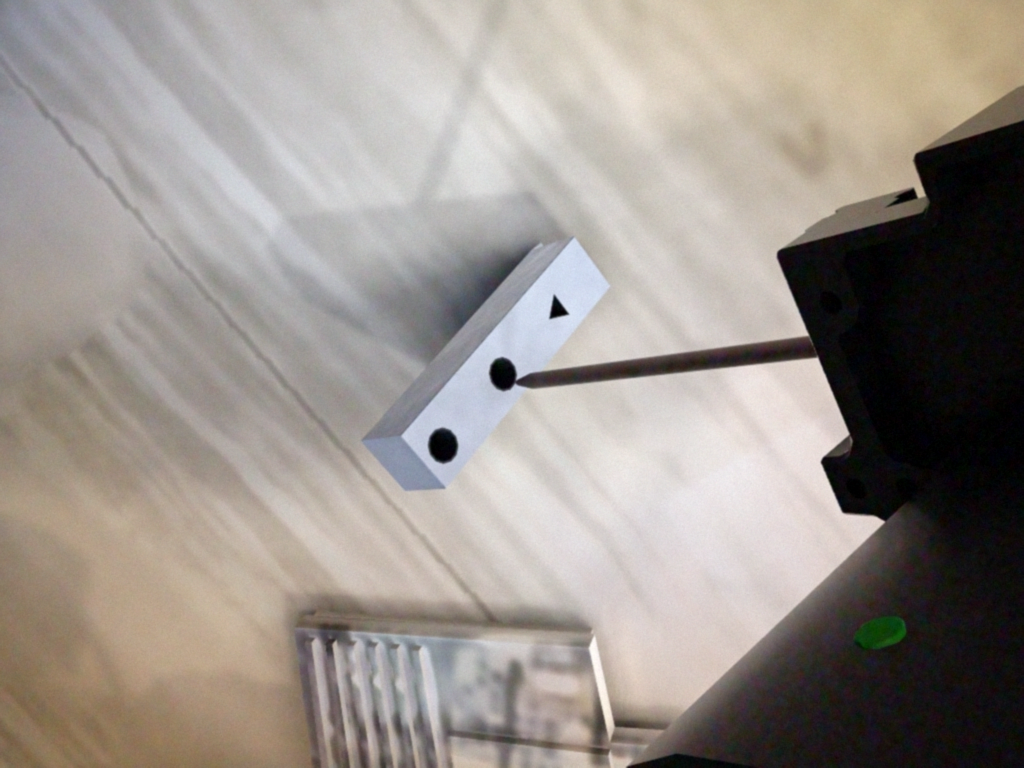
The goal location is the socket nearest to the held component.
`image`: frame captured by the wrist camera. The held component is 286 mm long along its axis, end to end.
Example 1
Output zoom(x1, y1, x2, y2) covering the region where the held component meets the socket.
zoom(440, 310, 580, 450)
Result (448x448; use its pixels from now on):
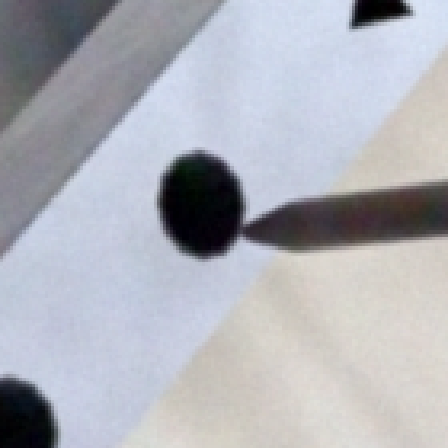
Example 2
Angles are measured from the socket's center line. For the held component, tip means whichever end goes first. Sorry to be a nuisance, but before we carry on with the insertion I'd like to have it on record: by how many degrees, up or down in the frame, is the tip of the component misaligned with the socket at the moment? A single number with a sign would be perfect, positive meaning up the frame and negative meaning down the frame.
+2°
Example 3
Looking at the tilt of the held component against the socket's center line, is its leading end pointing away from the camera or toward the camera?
Away
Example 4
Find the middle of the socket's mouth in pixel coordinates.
(201, 205)
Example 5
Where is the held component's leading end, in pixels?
(245, 233)
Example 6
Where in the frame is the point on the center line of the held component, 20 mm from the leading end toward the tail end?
(367, 218)
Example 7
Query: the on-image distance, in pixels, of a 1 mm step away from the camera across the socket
8.4
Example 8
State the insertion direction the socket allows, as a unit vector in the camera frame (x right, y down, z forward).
[-0.59, 0.11, 0.80]
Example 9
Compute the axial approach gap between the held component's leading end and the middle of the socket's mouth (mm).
6.5 mm
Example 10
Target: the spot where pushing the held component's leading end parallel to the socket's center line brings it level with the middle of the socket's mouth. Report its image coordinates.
(205, 240)
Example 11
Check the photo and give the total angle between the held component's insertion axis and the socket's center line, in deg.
4°
